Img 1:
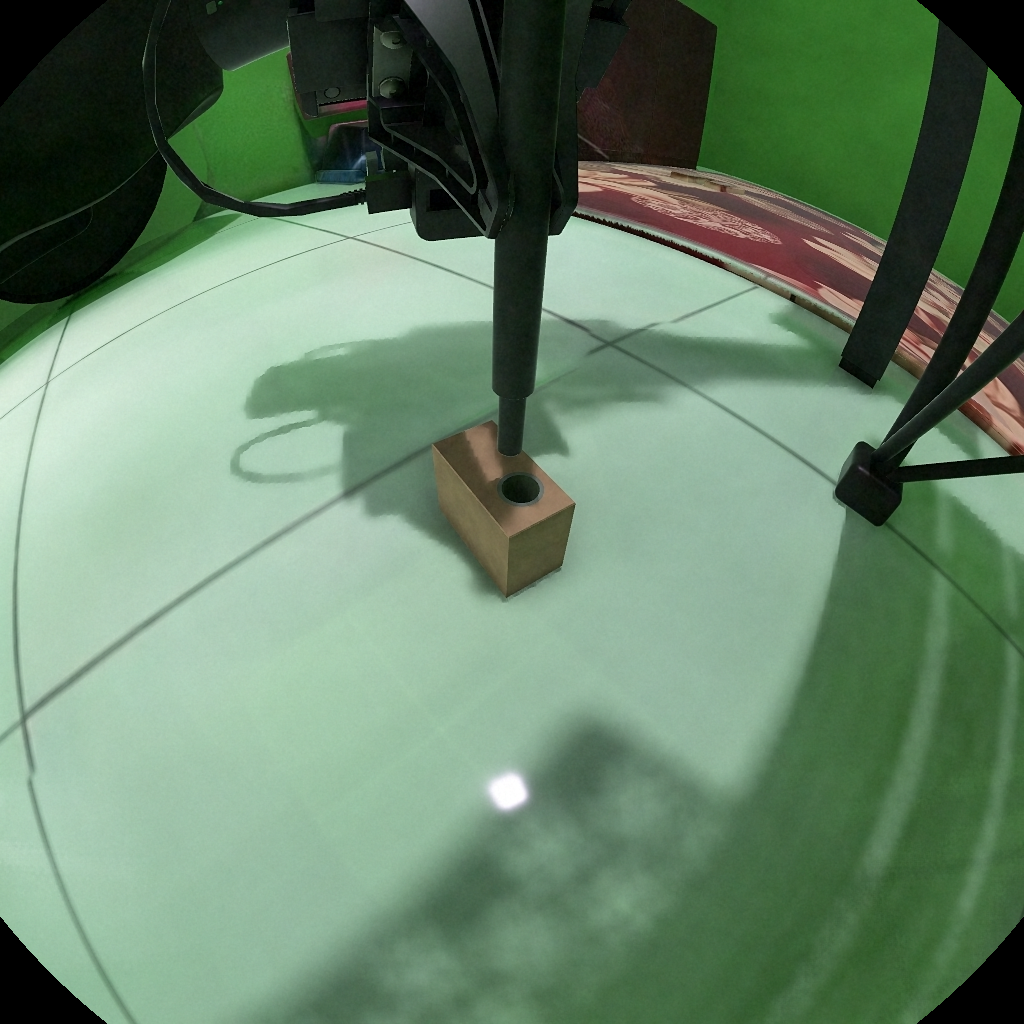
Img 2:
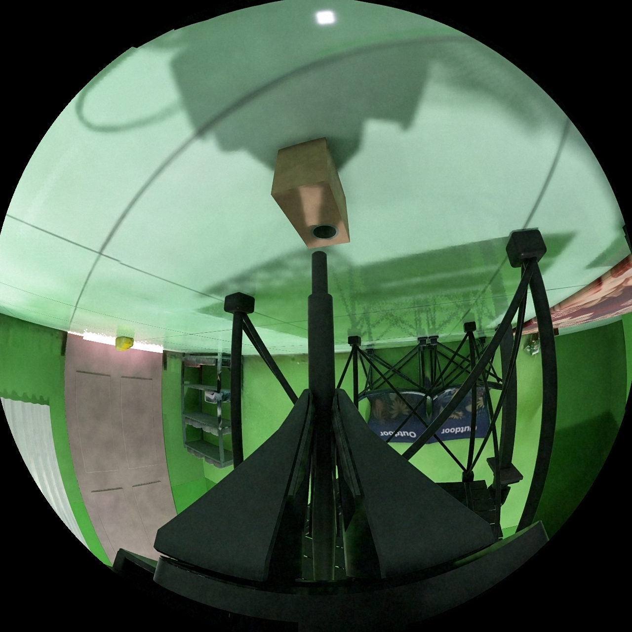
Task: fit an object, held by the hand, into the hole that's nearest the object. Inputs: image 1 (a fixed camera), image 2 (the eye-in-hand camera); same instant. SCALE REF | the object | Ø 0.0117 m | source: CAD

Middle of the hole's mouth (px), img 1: (520, 488)
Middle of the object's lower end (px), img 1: (509, 449)
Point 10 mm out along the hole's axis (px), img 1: (522, 466)
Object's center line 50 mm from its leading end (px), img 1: (518, 296)
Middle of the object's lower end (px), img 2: (319, 254)
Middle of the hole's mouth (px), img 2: (324, 232)
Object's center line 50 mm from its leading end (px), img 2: (321, 355)
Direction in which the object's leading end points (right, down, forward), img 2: [-0.02, -0.97, 0.23]
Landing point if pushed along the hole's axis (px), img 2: (318, 229)
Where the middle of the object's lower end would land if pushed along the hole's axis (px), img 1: (508, 484)
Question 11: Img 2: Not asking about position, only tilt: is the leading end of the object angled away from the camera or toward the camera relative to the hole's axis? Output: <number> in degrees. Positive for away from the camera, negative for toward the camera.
0
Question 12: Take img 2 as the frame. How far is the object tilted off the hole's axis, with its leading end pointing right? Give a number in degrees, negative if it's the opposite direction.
0
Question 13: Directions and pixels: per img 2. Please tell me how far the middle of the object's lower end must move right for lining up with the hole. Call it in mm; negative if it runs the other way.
3
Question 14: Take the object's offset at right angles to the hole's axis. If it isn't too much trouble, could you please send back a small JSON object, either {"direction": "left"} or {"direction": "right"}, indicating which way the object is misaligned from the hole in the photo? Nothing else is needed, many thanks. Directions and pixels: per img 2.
{"direction": "left"}
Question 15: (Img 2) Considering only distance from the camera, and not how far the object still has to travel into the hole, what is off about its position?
It is too close to the camera
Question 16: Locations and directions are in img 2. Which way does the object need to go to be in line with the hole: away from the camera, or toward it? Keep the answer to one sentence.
It needs to go away from the camera.
